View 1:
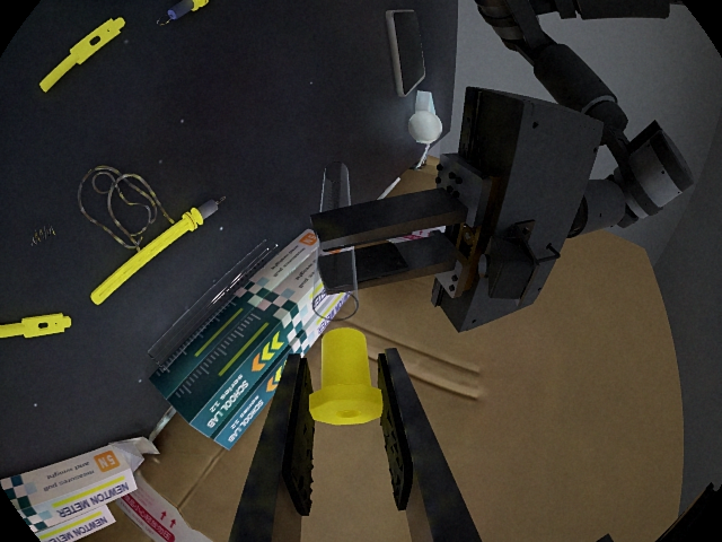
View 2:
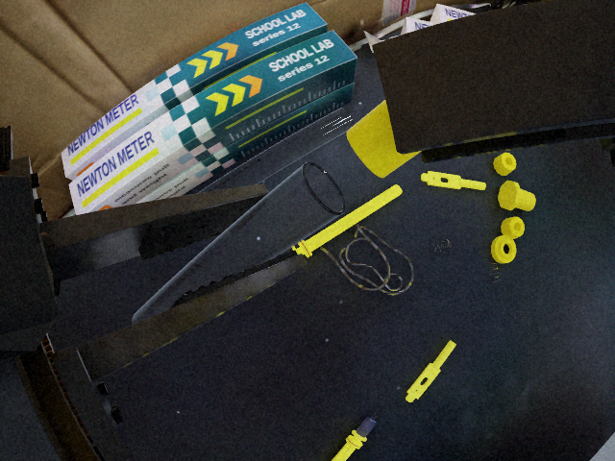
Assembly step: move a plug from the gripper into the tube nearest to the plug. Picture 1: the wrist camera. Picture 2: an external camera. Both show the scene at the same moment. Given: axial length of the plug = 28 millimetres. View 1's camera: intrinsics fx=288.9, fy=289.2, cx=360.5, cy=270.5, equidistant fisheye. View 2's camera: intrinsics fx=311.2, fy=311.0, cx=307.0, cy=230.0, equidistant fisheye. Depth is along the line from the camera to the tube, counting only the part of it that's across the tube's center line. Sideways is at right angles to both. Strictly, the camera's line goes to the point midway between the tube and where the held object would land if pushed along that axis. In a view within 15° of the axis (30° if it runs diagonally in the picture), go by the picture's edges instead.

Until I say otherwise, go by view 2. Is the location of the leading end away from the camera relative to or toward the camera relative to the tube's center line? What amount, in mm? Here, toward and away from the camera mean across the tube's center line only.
Toward, 2.8 mm
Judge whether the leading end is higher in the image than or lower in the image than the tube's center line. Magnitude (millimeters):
Higher, 0.9 mm
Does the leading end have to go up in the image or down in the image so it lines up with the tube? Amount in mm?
Down, 0.9 mm
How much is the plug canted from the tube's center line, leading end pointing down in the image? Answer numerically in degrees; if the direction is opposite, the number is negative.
1.6
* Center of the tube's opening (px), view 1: (335, 306)
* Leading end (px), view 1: (343, 340)
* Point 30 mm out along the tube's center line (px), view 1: (336, 372)
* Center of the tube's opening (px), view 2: (325, 187)
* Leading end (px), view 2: (365, 154)
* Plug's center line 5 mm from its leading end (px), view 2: (379, 143)
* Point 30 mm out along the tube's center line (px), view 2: (408, 127)
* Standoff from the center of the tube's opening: 16.4 mm
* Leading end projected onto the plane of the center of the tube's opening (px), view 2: (320, 187)
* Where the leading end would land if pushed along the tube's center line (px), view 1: (342, 306)
